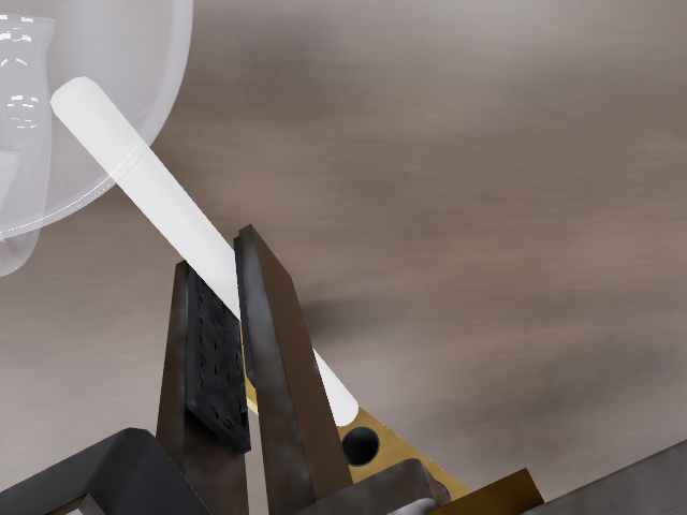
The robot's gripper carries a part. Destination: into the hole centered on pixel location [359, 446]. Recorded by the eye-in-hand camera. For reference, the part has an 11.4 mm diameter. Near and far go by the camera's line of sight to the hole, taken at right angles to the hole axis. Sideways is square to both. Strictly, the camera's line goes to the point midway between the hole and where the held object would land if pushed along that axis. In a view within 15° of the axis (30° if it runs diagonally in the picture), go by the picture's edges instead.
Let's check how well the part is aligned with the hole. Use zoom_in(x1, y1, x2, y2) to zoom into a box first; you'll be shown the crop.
zoom_in(260, 320, 410, 470)
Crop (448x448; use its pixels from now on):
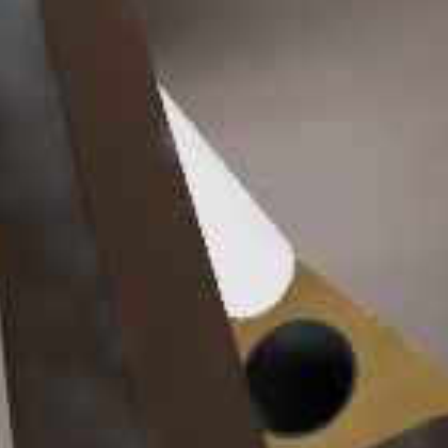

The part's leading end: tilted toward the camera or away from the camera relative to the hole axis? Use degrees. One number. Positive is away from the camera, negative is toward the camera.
-6.6

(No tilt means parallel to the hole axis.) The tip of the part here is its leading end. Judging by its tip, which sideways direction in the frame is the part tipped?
Right

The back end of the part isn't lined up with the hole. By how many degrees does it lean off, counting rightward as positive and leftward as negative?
-4.1°

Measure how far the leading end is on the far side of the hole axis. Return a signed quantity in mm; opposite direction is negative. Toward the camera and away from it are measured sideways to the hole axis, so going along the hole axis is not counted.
11

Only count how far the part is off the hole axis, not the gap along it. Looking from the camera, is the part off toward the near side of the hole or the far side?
Far side
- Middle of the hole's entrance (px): (297,377)
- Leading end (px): (252,276)
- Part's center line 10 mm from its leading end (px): (215,232)
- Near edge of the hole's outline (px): (327,420)
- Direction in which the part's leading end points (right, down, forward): [0.43, 0.67, 0.60]
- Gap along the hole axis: 6 mm
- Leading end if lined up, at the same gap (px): (281,355)
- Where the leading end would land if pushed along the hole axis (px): (268,299)
